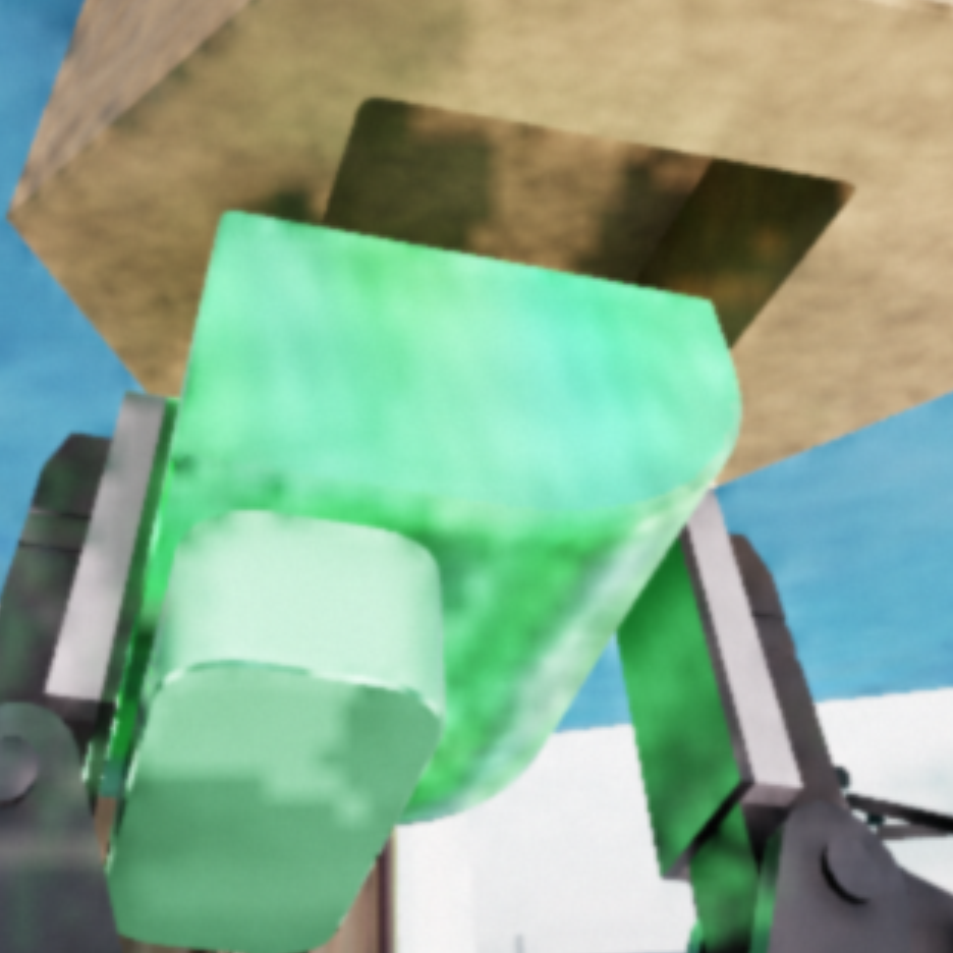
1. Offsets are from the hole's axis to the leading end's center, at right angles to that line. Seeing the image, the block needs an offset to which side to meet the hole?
The right
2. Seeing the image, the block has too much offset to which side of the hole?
The left
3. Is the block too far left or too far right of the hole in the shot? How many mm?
Left, 17.5 mm
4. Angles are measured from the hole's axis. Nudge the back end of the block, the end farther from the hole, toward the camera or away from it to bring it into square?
Away from it
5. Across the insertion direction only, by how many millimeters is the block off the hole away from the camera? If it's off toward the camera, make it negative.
+8.9 mm
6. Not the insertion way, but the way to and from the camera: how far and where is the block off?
8.9 mm too far from the camera
